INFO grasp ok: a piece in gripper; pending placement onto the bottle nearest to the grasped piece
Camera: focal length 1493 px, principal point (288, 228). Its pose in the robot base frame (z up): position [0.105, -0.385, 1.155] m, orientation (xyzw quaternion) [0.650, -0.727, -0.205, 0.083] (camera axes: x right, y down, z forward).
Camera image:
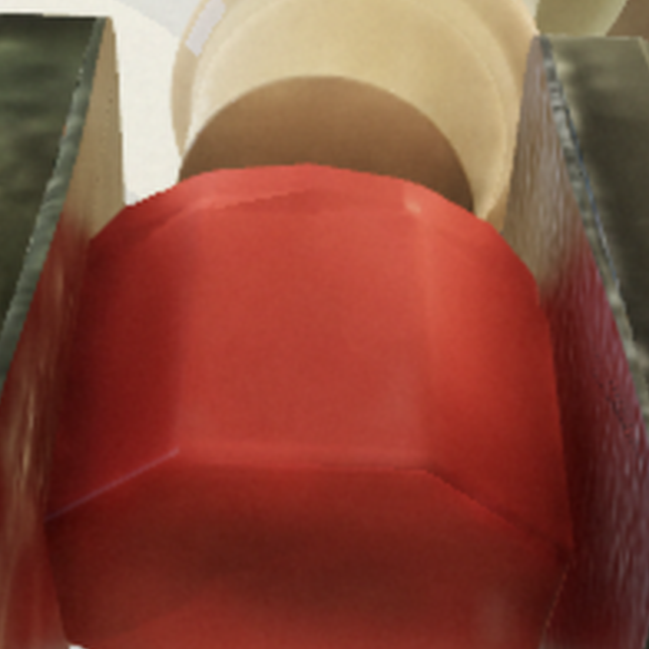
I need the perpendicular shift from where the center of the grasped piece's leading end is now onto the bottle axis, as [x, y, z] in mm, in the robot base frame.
[0.3, 0.5, 0.0]
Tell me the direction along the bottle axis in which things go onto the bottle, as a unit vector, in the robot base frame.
[0.00, 0.00, -1.00]
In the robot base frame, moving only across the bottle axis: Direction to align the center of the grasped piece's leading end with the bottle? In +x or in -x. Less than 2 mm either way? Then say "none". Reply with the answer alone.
none
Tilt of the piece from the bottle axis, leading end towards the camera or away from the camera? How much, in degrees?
23.4 degrees towards
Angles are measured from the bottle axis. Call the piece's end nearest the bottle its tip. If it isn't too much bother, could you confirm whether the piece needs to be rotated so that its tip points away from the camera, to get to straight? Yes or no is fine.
Yes
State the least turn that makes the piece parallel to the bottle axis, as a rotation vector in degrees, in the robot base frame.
[-3, 26, 0]
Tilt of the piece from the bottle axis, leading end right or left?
Left
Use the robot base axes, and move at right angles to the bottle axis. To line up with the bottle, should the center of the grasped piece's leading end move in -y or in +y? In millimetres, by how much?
0.5 mm +y
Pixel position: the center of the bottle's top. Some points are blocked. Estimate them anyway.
(322, 220)
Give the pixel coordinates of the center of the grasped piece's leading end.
(302, 325)
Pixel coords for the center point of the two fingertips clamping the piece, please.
(305, 174)
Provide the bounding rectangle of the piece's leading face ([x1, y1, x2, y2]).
[64, 161, 539, 452]
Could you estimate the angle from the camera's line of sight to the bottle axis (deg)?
24.8
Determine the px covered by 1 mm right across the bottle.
17.3
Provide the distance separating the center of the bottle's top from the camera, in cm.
8.6 cm
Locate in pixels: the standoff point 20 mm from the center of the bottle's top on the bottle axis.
(267, 395)
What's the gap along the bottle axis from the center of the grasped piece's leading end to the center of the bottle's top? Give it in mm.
12.6 mm
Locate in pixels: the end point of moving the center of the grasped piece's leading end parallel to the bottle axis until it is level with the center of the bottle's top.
(332, 223)
